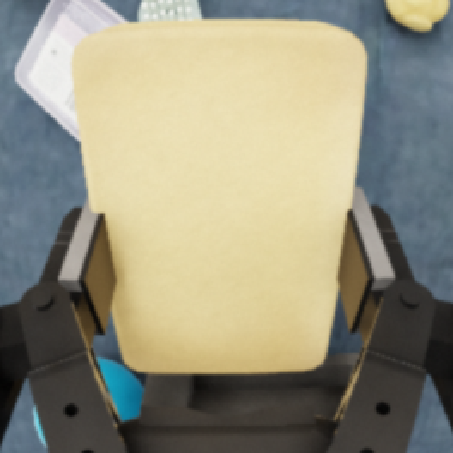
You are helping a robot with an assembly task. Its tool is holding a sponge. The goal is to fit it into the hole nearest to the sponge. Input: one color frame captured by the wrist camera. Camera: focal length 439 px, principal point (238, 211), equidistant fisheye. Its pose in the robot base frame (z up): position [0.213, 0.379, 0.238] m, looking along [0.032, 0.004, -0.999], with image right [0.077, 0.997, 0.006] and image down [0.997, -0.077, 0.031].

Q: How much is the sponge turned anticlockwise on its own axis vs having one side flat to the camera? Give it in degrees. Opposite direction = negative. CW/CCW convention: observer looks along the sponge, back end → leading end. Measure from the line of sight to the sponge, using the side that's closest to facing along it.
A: -1

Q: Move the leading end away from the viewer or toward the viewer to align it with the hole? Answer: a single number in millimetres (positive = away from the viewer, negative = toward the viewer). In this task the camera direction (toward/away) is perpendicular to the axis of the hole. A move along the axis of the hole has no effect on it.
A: +1.9

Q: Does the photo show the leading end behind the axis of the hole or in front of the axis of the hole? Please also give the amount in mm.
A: 1.9 mm in front

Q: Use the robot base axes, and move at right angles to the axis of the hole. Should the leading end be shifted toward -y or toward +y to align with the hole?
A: +y

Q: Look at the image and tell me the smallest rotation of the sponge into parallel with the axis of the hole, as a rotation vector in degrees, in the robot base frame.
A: [0, -3, 0]

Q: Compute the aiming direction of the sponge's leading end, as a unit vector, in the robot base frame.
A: [0.89, -0.07, -0.45]

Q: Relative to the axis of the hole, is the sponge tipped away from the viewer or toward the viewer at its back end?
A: Toward

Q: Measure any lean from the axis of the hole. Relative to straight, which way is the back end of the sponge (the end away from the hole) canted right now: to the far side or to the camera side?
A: Camera side

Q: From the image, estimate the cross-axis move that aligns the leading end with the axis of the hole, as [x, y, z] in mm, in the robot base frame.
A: [1.1, 20.3, -0.8]

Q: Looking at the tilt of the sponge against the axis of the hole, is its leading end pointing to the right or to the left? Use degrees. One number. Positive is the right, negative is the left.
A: 0

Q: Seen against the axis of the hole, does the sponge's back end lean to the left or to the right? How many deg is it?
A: 0 degrees
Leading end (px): (224, 347)
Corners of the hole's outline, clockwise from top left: (190, 368), (352, 364), (367, 415), (185, 421)
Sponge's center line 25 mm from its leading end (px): (223, 296)
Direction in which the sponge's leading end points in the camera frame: [0.00, 0.88, 0.48]
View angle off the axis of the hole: 41 degrees
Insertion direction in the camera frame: [0.00, 0.90, 0.43]
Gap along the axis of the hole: 27.7 mm
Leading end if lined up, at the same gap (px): (279, 345)
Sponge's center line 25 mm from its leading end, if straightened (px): (222, 293)
